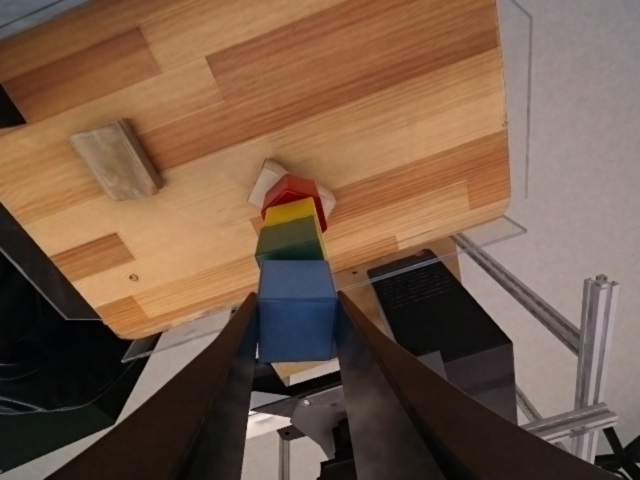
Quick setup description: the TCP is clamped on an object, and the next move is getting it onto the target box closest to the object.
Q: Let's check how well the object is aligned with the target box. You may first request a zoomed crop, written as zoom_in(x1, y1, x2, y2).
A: zoom_in(220, 240, 370, 390)
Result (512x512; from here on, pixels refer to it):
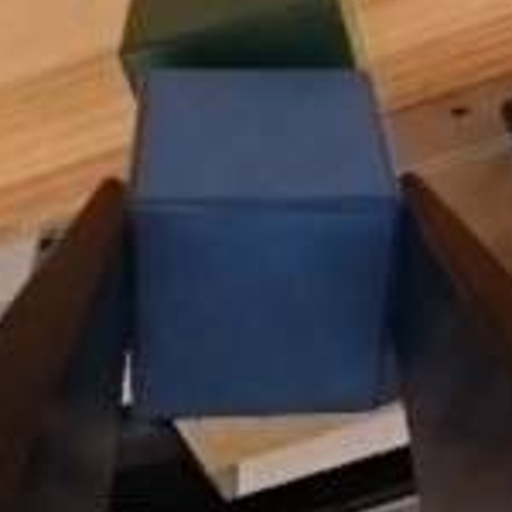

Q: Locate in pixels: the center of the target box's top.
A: (255, 117)

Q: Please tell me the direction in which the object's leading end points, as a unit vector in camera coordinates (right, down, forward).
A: [-0.10, -0.45, 0.89]

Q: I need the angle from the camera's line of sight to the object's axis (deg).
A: 36°

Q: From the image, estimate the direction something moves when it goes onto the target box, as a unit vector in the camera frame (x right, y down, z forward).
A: [-0.09, -0.44, 0.89]

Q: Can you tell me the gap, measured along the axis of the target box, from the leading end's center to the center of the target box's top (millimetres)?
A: 3.8 mm

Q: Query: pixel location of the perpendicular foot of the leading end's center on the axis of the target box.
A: (255, 133)

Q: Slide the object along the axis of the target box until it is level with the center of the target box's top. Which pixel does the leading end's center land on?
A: (254, 150)

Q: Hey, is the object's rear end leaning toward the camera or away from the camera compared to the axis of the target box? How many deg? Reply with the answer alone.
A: away, 1°

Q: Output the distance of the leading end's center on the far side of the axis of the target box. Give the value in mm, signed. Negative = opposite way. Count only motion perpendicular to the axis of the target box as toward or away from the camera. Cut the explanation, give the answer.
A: 5.2

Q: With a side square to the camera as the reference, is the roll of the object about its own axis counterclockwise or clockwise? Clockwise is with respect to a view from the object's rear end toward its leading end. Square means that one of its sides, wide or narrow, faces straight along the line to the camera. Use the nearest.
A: clockwise

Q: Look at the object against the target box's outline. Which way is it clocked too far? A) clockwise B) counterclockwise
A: A

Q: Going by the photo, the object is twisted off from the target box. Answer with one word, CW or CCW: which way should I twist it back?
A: CCW
